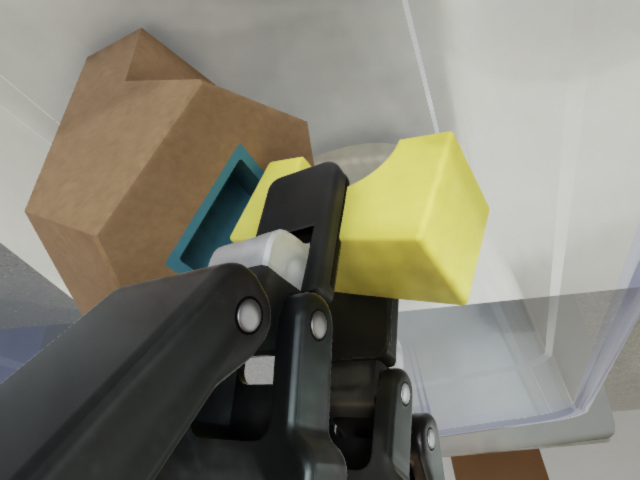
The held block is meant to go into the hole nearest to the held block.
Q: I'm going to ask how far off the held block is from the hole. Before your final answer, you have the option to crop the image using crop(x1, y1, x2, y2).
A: crop(80, 70, 470, 460)
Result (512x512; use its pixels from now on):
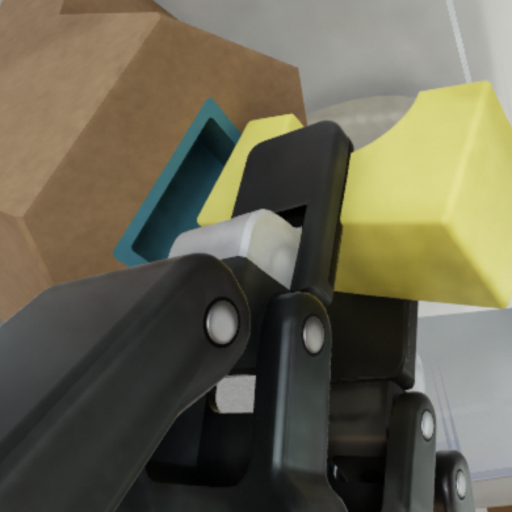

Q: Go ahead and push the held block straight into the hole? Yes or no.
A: No. Swing the held block's rear end 10 deg toward the bottom of the picture and 8 deg to the far side, pivoting on its leading end. Turn it 3 deg counterclockwise, as seen from its rear end. Shift the held block 0.0059 m toward the bottom of the picture and 0.0072 m to the near side. Then guide it straight in.

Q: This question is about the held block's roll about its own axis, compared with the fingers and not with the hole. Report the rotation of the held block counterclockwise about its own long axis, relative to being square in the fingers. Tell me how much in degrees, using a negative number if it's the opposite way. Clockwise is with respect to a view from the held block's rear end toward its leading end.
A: -1
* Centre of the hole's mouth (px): (215, 219)
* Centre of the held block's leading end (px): (260, 205)
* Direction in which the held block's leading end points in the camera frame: [-0.76, 0.00, 0.65]
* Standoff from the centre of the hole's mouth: 0.0067 m
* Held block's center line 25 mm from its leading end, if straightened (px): (347, 224)
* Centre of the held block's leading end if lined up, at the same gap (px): (236, 224)
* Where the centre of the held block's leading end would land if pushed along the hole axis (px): (240, 200)
